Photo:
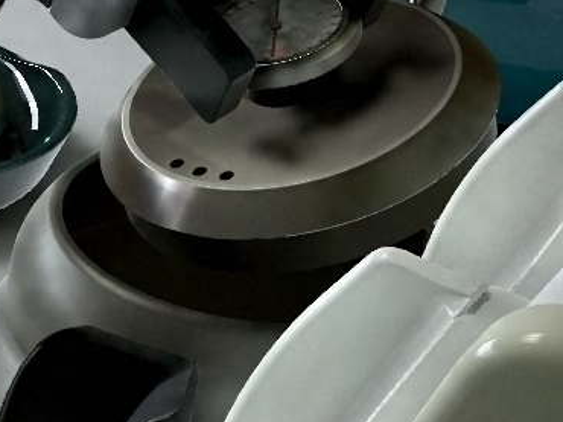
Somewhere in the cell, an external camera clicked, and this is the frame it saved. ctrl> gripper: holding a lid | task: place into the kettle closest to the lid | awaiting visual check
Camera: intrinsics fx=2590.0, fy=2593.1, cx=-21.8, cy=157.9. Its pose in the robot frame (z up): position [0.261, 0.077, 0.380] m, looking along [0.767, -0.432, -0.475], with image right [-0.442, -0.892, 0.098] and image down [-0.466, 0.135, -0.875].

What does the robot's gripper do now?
Tilt the lid's top 20° to the right and 9° further from the camera, pivoting on its bottom. Move the lid 10 mm to the left and 7 mm further from the camera. Then guide it straight in.
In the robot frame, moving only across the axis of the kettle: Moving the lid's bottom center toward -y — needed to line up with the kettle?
no
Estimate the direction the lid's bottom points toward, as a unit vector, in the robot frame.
[-0.09, -0.36, -0.93]
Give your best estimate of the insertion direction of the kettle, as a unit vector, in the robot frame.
[0.00, 0.00, -1.00]
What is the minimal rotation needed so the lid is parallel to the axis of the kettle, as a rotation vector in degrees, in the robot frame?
[21, -5, 0]
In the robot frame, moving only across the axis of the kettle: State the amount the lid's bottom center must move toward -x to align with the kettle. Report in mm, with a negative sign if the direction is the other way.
-11
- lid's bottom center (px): (307, 156)
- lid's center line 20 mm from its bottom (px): (287, 76)
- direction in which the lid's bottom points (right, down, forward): [0.27, 0.81, 0.53]
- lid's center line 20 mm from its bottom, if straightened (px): (322, 69)
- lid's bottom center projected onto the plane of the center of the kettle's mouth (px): (290, 250)
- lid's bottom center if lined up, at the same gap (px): (261, 133)
